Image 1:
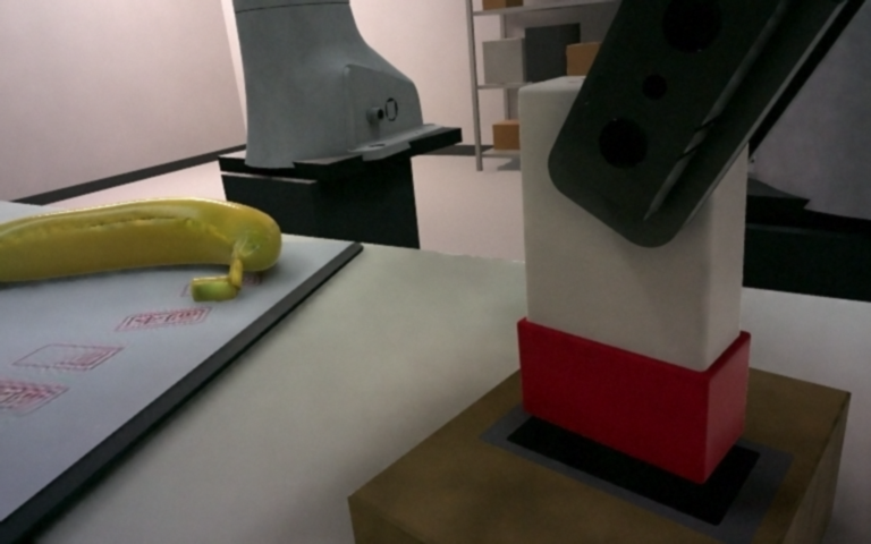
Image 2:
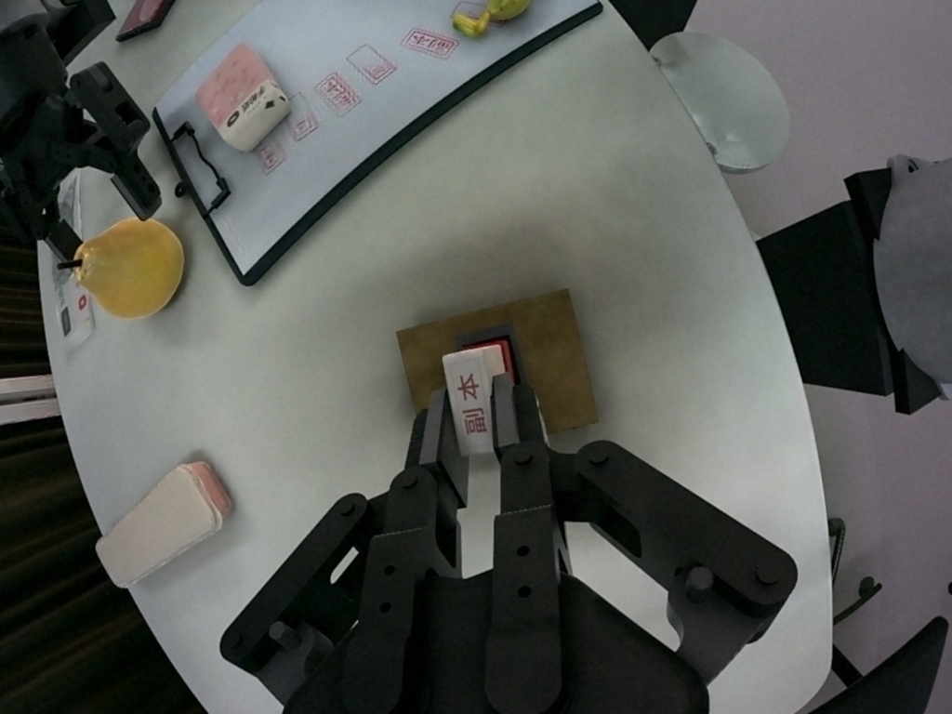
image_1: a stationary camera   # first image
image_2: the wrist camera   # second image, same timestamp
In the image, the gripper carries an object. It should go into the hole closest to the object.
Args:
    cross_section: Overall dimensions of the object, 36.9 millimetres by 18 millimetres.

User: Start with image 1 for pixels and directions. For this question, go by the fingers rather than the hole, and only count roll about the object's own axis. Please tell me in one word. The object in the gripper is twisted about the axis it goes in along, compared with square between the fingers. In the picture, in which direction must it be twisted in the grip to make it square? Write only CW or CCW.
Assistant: CCW
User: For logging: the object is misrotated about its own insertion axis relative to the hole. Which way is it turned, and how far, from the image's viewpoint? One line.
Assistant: clockwise 3 degrees
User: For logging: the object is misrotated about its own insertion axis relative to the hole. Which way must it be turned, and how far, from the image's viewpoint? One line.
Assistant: counterclockwise 3 degrees
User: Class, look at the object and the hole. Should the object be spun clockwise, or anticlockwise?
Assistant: anticlockwise
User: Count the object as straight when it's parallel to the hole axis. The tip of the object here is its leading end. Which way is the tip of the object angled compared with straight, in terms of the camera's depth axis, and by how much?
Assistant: Away from the camera, 2°
